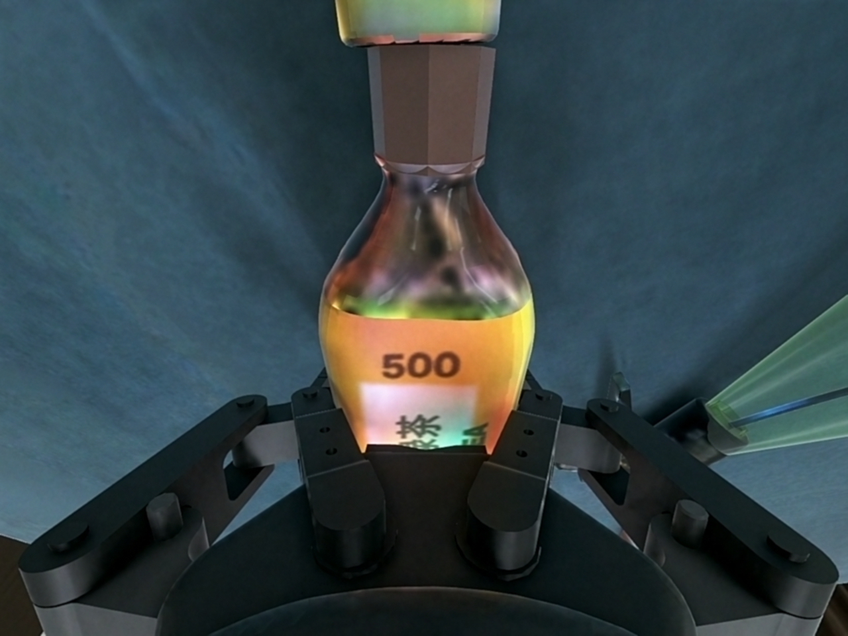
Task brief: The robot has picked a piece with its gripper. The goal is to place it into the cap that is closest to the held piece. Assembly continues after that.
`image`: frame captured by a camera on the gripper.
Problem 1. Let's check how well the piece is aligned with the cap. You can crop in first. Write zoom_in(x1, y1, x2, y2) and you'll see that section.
zoom_in(210, 0, 660, 450)
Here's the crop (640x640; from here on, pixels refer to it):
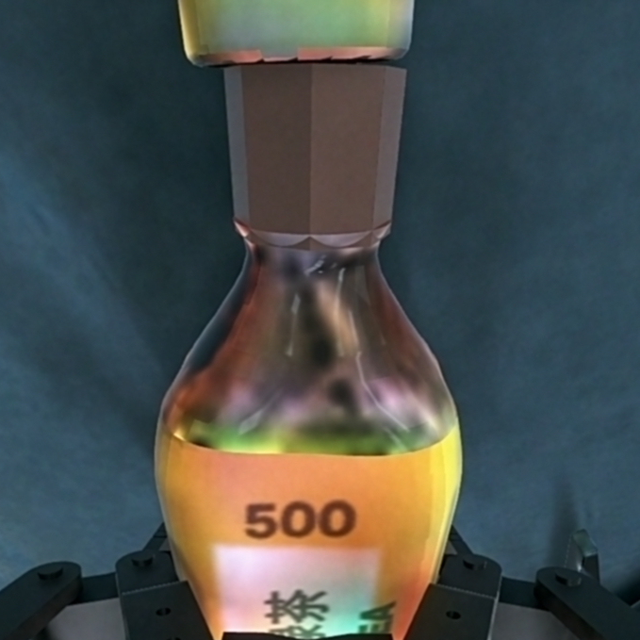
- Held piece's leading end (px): (314, 68)
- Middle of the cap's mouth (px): (298, 63)
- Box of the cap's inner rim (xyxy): [202, 57, 395, 67]
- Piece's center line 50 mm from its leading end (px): (310, 368)
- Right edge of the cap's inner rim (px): (394, 59)
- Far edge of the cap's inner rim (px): (299, 66)
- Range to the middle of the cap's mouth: 9.4 cm
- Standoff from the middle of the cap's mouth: 0.7 mm
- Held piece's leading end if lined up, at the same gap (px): (298, 69)
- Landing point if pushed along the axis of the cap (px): (314, 62)
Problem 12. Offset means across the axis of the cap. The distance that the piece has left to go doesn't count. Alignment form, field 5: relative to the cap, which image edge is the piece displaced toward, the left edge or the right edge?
Right edge
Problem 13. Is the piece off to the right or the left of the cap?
It's off to the right.
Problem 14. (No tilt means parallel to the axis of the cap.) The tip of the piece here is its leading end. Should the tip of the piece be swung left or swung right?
It should be swung left.
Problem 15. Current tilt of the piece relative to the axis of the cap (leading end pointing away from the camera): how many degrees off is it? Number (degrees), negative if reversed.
+1
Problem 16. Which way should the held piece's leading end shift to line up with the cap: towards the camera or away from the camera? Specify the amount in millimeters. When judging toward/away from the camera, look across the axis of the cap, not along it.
Unclear from this view: somewhere between 12.0 mm towards and 5.0 mm away. I'd look again from closer, or from another side.
